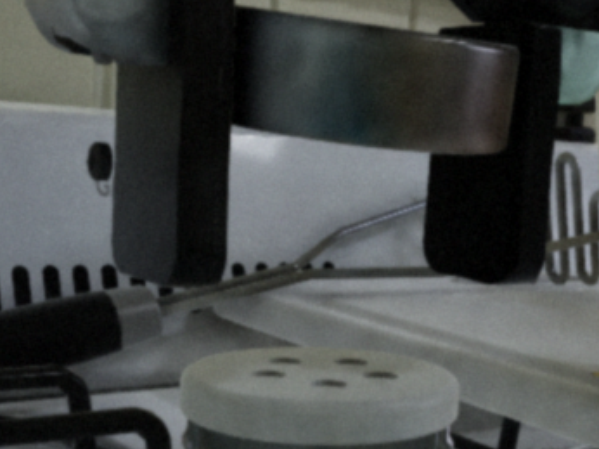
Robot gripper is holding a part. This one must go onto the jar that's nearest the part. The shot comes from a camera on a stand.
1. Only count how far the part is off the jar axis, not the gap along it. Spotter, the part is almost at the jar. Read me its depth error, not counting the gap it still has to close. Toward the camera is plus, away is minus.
+4 mm
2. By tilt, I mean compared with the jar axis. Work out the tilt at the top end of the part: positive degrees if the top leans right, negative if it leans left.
+4°
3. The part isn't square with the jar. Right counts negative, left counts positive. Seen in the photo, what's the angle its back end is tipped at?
-4°
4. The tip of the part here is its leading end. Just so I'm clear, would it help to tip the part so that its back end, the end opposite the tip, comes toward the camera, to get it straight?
No
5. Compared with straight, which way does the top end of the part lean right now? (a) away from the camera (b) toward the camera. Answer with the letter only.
b
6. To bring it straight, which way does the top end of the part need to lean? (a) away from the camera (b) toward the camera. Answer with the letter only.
a
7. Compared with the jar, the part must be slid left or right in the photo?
Left
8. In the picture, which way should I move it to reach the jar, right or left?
left
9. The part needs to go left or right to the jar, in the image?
Left
